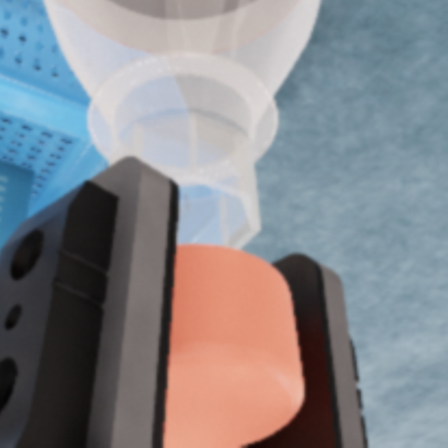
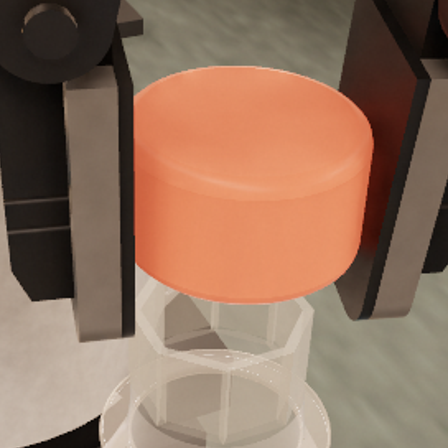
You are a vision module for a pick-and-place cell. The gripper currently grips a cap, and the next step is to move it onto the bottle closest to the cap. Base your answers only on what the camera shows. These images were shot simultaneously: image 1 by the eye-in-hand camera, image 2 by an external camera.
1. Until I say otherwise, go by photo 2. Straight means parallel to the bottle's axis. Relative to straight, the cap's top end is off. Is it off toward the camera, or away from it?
away

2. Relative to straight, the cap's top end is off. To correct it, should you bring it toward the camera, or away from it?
toward

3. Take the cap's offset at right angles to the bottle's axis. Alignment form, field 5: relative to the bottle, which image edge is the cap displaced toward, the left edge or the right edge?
Right edge
